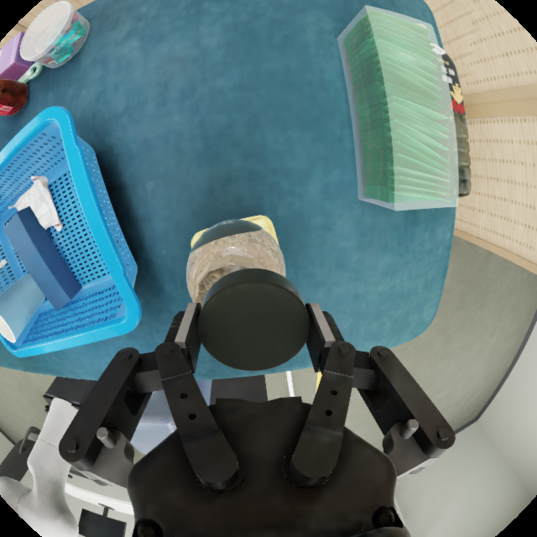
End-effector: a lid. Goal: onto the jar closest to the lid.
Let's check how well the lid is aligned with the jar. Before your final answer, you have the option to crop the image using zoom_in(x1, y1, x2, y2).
zoom_in(140, 210, 320, 390)
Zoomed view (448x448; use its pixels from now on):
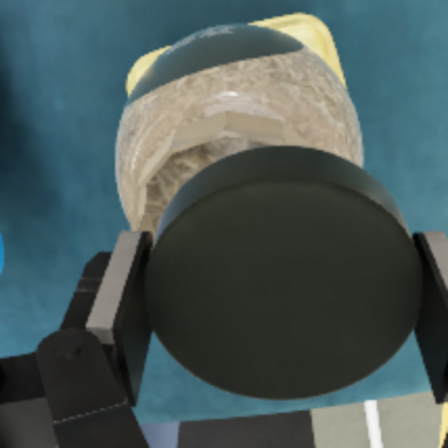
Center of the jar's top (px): [235, 230]
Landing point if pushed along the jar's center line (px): [280, 235]
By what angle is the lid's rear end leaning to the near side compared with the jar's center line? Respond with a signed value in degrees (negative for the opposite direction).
-1
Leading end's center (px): [282, 259]
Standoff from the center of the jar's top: 12 mm
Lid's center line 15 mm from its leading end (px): [284, 295]
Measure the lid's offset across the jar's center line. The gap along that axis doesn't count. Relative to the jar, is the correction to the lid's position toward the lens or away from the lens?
Toward the lens
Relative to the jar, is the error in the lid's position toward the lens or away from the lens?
Away from the lens
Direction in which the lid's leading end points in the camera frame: [-0.08, -0.39, 0.92]
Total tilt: 1°
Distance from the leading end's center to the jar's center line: 12 mm
